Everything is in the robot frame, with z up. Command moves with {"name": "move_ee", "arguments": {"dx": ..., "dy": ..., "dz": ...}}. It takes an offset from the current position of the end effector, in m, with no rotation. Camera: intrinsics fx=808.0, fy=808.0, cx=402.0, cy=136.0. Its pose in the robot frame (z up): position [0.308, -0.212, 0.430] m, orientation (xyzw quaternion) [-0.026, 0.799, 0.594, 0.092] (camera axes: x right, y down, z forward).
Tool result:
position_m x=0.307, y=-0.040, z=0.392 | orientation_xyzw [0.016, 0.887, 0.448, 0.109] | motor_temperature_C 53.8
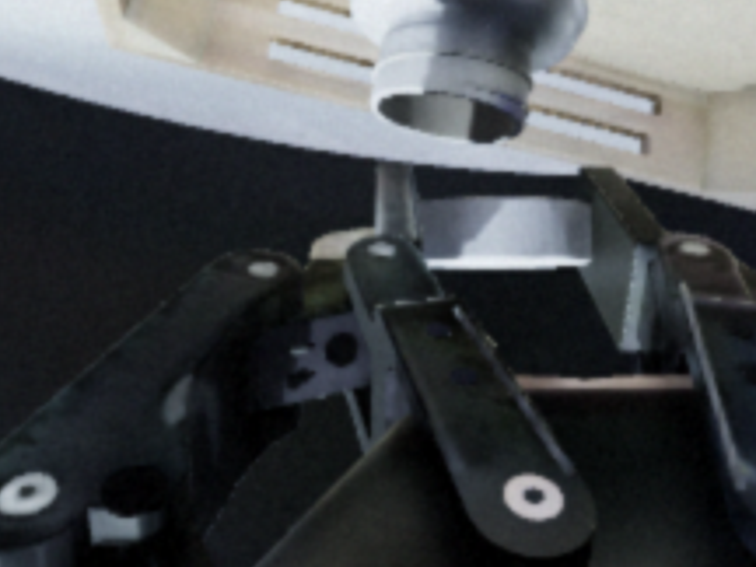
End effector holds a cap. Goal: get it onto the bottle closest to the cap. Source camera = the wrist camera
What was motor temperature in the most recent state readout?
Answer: 53.8 C

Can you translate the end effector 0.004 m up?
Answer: {"name": "move_ee", "arguments": {"dx": 0.000, "dy": 0.000, "dz": 0.004}}
